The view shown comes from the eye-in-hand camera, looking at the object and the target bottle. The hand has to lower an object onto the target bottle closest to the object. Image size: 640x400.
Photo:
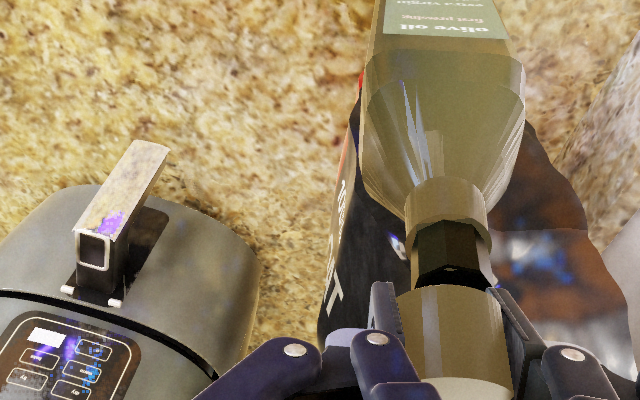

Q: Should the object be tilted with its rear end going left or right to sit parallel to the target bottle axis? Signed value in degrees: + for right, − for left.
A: 0
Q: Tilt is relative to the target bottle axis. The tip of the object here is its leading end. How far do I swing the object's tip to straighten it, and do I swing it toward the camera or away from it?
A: 14°, away from the camera
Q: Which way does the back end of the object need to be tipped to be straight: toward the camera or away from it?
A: The back end needs to be tipped toward the camera.
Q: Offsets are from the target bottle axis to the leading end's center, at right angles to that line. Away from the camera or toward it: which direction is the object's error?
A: Toward the camera.
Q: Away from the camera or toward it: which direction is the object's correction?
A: Away from the camera.
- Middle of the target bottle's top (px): [452, 294]
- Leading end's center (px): [443, 311]
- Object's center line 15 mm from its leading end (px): [447, 360]
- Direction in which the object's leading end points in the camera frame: [0.08, -0.78, 0.63]
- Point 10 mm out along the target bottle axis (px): [454, 318]
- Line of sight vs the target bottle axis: 47°
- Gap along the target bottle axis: 15.7 mm
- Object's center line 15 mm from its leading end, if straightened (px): [446, 353]
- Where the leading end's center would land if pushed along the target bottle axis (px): [440, 272]
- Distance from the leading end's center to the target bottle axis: 10.4 mm
